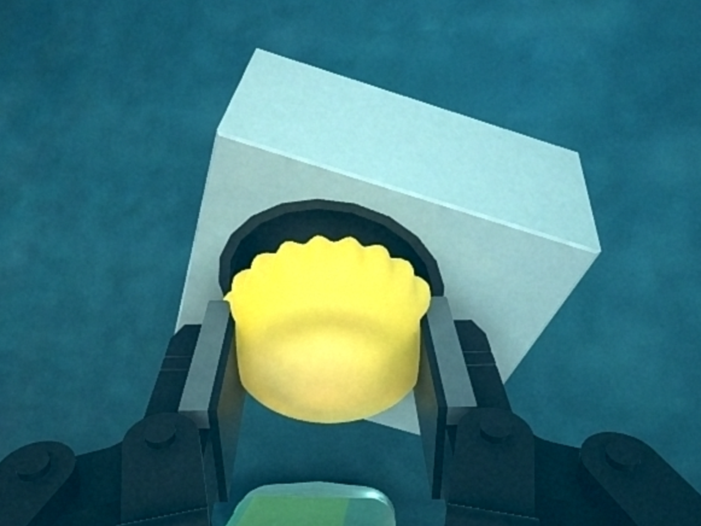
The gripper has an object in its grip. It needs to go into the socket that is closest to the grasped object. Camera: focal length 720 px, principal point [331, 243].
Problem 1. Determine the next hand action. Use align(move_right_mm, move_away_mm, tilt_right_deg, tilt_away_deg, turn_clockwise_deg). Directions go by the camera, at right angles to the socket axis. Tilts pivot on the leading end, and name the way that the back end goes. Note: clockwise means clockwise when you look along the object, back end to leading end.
align(-0.6, 2.1, -7, 1, 0)
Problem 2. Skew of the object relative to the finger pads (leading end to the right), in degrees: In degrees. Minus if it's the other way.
0.4
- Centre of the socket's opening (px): [329, 290]
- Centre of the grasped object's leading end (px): [328, 308]
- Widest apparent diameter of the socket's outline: 204 px
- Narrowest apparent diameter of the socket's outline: 146 px
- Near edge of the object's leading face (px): [343, 231]
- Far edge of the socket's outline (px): [317, 356]
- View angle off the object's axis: 45.3 degrees
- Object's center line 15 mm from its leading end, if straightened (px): [319, 359]
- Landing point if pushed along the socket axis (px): [333, 284]
